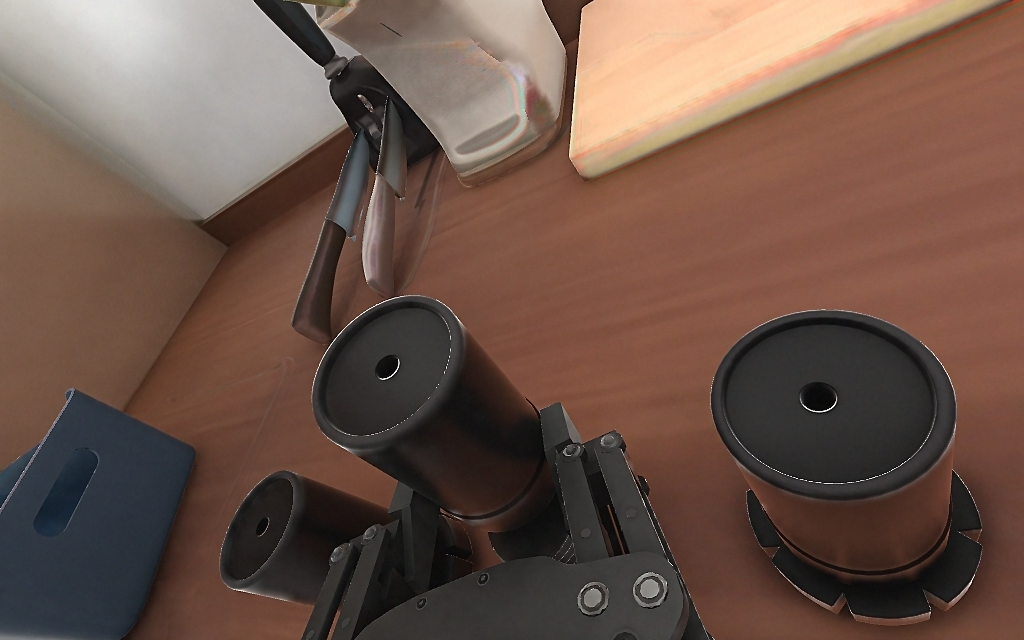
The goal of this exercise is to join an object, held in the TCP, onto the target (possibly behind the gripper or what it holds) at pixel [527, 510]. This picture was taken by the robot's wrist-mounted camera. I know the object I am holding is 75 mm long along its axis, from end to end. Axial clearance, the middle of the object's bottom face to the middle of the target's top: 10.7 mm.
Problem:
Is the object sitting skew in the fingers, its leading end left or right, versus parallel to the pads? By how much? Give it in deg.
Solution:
Left, 1.7°
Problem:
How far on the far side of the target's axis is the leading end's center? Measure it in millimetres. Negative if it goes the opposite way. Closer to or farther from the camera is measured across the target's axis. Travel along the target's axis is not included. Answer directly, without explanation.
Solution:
+9.9
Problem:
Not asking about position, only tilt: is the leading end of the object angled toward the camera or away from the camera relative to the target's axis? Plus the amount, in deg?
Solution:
Away, 11.8°
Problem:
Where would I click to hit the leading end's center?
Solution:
x=503, y=466
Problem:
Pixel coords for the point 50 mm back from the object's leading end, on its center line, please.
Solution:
x=434, y=407
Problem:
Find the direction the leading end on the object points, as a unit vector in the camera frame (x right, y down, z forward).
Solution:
[0.36, 0.55, 0.75]
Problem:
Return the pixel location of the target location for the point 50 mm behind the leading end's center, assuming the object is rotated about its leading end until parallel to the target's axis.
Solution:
x=404, y=405
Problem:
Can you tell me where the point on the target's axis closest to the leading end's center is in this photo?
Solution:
x=510, y=501
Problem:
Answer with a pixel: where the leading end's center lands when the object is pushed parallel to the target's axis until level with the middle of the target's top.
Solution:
x=519, y=476
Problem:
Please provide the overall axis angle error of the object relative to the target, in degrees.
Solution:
12.3°
